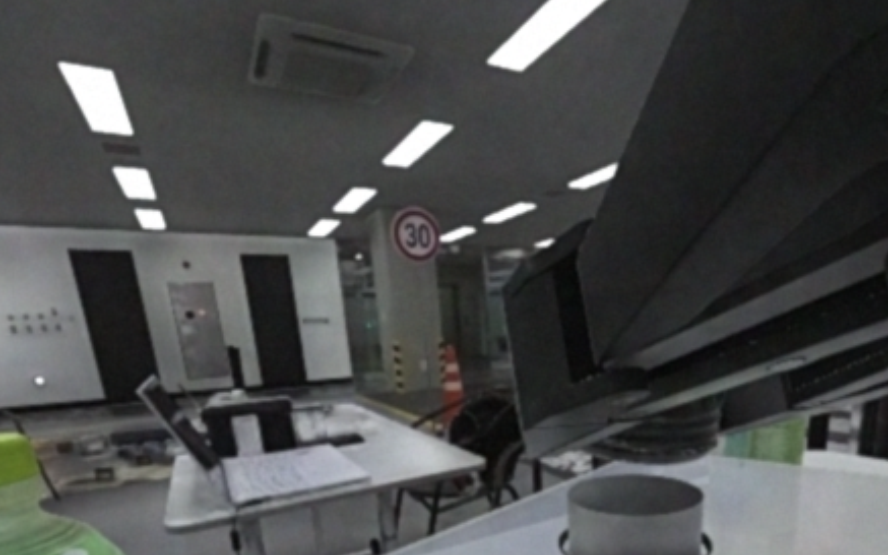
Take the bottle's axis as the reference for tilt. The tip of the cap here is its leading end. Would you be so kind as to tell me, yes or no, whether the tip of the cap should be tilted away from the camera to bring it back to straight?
No

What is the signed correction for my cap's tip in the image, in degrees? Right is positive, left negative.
7°

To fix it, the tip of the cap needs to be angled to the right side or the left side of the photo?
It needs to be angled to the right side.
